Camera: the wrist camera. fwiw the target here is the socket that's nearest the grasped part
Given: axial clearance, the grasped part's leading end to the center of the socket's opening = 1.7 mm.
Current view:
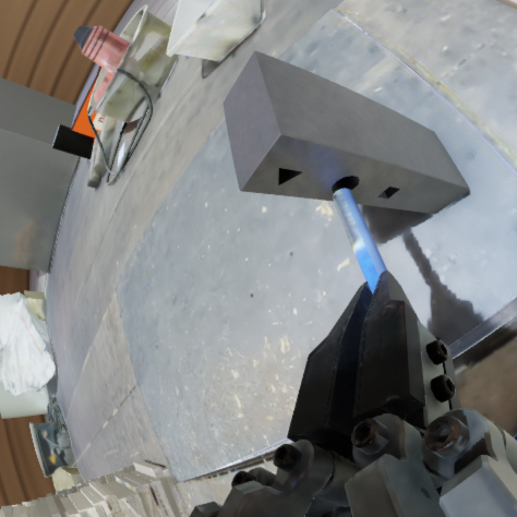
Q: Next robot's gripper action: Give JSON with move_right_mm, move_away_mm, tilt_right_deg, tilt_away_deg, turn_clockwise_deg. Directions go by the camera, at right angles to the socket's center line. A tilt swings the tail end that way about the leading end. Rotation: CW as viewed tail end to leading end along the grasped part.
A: {"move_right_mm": 3.0, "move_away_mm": -3.8, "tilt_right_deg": -1, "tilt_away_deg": 14, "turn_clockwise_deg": 0}
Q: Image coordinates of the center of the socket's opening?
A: (345, 185)
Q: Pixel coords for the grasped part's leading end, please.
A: (342, 195)
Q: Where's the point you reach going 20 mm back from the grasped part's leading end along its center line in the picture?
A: (357, 232)
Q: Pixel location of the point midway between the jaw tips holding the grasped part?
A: (380, 279)
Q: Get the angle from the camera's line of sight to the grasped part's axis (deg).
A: 48
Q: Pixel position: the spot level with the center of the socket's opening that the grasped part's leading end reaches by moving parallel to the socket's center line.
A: (340, 192)
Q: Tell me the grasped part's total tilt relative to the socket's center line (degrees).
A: 14
